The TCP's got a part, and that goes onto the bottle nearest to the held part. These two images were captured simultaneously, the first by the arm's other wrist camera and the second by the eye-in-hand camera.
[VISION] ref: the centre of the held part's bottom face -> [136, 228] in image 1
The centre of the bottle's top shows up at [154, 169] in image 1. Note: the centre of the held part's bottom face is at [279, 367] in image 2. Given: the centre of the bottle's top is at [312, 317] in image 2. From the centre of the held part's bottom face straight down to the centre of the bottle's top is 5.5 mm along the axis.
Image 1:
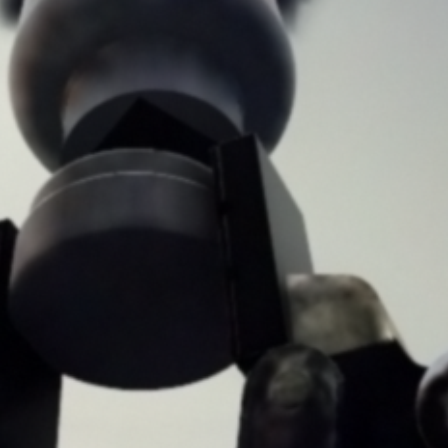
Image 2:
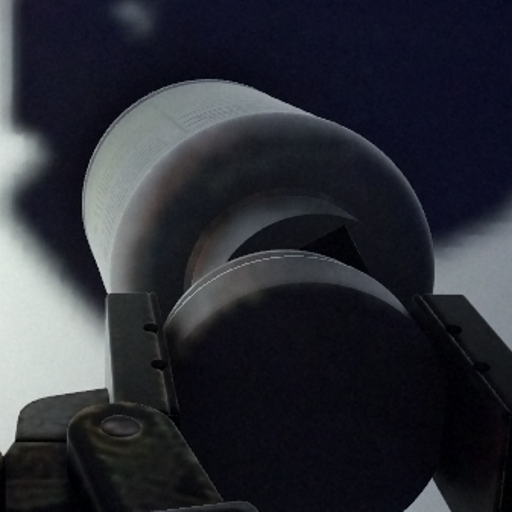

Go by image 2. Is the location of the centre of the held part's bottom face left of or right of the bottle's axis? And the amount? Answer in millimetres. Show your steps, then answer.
Leading end at [279, 367], bottle at [312, 317]
Gap along the axis ≈ 5.5 mm
Pushed straight on, it lands at [270, 354]
Its miss has a component of 41.5 px left
Scale that way ≈ 6.59 px/mm
Offset = 41.5 / 6.59 = 6.3 mm
Answer: 6.3 mm left
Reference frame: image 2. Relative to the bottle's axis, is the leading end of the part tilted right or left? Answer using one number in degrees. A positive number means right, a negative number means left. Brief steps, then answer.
Leading end at [279, 367]
10 mm back along its center line: [292, 399]
If it were straight, that would be at [297, 391]
The difference has a component of 4.3 px left
At about 7.22 px/mm, that's 4.3 / 7.22 = 0.6 mm
Its tail end leans asin(0.6 / 10) = 3° that way, so its leading end points right
Answer: 3
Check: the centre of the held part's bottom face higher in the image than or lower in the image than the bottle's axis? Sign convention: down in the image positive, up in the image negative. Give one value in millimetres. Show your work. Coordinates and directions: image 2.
Leading end at [279, 367], bottle at [312, 317]
Gap along the axis ≈ 5.5 mm
Pushed straight on, it lands at [270, 354]
Its miss has a component of 36.6 px down in the image
Scale that way ≈ 6.42 px/mm
Offset = 36.6 / 6.42 = 5.7 mm
Answer: 5.7
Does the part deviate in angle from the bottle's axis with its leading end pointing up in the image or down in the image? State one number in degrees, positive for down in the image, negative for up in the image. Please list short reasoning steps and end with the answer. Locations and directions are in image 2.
Leading end at [279, 367]
10 mm back along its center line: [292, 399]
If it were straight, that would be at [297, 391]
The difference has a component of 7.4 px down in the image
At about 6.98 px/mm, that's 7.4 / 6.98 = 1.1 mm
Its tail end leans asin(1.1 / 10) = 6° that way, so its leading end points up in the image
Answer: -6
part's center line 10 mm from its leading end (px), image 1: [136, 278]
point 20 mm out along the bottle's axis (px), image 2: [354, 362]
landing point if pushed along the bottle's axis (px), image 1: [136, 206]
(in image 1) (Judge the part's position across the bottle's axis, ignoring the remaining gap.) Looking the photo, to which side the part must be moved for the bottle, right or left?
Right
